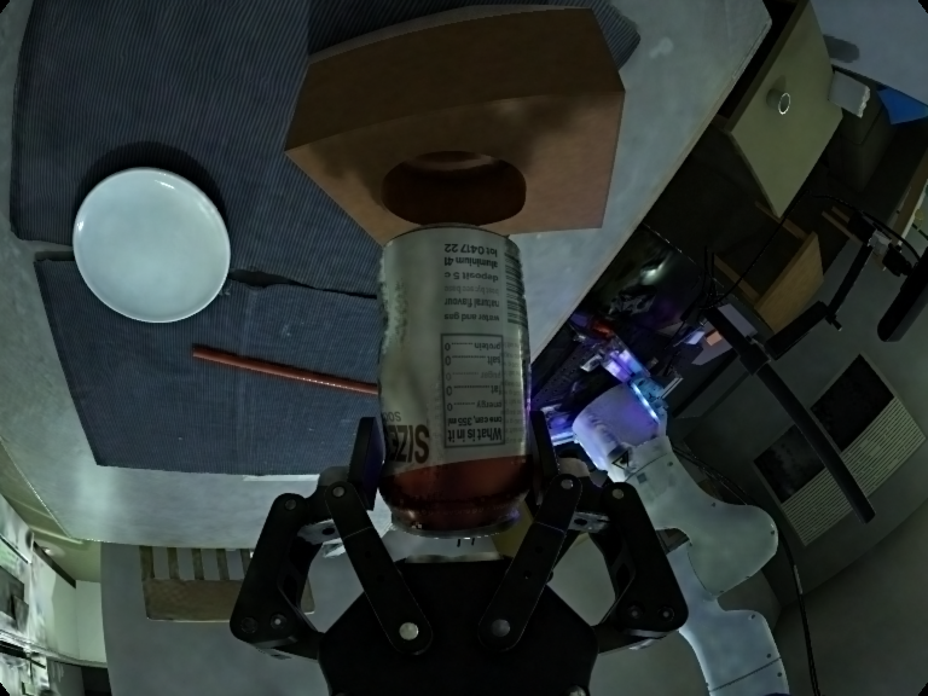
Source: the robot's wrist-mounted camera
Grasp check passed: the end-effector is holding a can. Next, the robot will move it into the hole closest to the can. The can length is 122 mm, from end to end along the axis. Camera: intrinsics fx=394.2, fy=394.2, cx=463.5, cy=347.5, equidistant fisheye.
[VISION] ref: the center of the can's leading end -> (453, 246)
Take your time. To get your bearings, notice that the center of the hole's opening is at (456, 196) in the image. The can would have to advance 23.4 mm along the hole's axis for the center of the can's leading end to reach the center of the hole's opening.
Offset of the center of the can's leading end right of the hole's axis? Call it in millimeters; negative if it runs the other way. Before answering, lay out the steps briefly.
Leading end at (453, 246), hole at (456, 196)
Gap along the axis ≈ 23.4 mm
Pushed straight in, it lands at (453, 203)
Its miss has a component of 2.9 px left
Scale that way ≈ 2.1 px/mm
Offset = 2.9 / 2.1 = 1.4 mm
So: -1.4
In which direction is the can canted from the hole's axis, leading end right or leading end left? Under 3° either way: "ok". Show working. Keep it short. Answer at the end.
Leading end at (453, 246)
50 mm back along its center line: (455, 353)
If it were straight, that would be at (454, 353)
The difference has a component of 0.2 px right
At about 2.32 px/mm, that's 0.2 / 2.32 = 0.1 mm
Its tail end leans asin(0.1 / 50) = 0° that way
So: ok
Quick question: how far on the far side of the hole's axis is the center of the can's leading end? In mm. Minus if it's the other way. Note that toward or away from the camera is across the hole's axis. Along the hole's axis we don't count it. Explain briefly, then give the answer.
Leading end at (453, 246), hole at (456, 196)
Gap along the axis ≈ 23.4 mm
Pushed straight in, it lands at (453, 203)
Its miss has a component of 7.9 px farther from the camera
Scale that way ≈ 1.08 px/mm
Offset = 7.9 / 1.08 = 7.3 mm
So: 7.3
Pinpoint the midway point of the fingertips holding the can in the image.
(453, 418)
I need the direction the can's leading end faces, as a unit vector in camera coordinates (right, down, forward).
[-0.02, -0.99, 0.15]
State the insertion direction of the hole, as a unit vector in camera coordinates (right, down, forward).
[-0.02, -0.98, 0.18]
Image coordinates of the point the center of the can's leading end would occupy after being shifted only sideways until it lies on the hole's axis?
(456, 239)
